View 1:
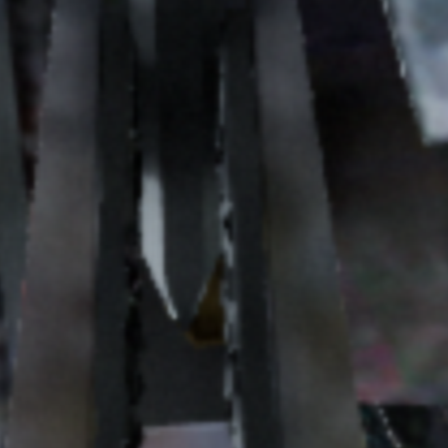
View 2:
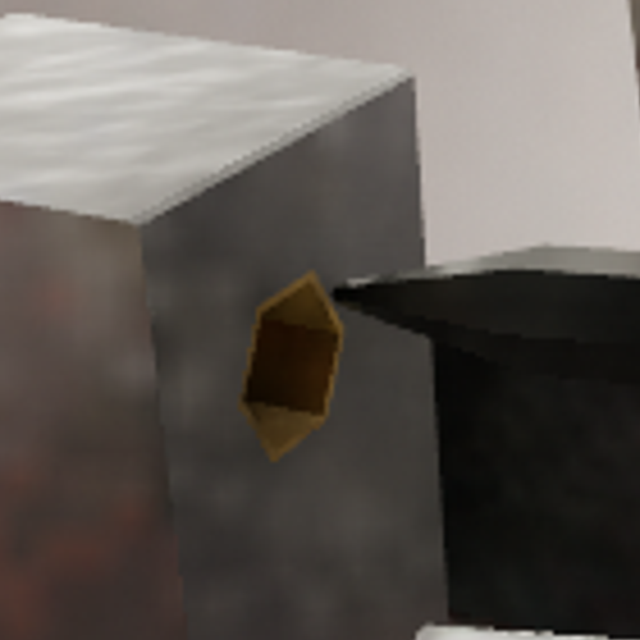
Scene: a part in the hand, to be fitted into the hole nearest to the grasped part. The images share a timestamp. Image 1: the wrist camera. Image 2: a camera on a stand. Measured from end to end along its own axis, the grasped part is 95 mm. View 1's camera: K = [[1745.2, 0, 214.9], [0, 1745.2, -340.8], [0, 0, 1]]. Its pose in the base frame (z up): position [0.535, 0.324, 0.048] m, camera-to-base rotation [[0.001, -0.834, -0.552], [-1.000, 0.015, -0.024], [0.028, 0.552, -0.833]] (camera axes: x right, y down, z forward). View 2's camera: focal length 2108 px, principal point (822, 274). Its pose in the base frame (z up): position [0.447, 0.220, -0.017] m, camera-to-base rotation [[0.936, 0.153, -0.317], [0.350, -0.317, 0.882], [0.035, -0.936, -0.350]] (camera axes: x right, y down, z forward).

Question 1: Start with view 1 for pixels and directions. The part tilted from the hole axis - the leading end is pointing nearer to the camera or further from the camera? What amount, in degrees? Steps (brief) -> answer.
If it were straight, the part would be seen about 36° from end-on
It's seen about 30° from end-on
Its back end leans 36 - 30 = 6° nearer to the camera, so its leading end points further from the camera
=> Further, 6 deg

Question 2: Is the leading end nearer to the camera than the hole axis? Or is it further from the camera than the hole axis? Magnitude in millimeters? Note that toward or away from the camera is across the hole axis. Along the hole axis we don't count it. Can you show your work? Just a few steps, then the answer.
View 1: leading end at (184, 327), hole at (218, 301)
View 2: leading end at (334, 293), hole at (293, 366)
Let g be the gap along the axis, d the offset away from view 1's camera, and s the offset to the right in view 1
s ≈ -3.6 mm
In view 1 it looks -2.5 mm out along the axis: 0.59 g + 0.81 d + 0.01 s = -2.5
In view 2 it looks 1.5 mm out along the axis: 0.85 g + 0.23 d - 0.47 s = 1.5
Solving: g = 0.7 mm, d = -3.6 mm
=> Nearer, 3.6 mm
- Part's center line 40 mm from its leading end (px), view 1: (178, 86)
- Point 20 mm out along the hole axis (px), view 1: (218, 174)
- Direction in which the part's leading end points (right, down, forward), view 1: [0.00, 0.78, 0.63]
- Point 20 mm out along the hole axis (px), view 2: (589, 423)
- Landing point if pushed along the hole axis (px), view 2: (323, 291)
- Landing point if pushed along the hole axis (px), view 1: (184, 332)
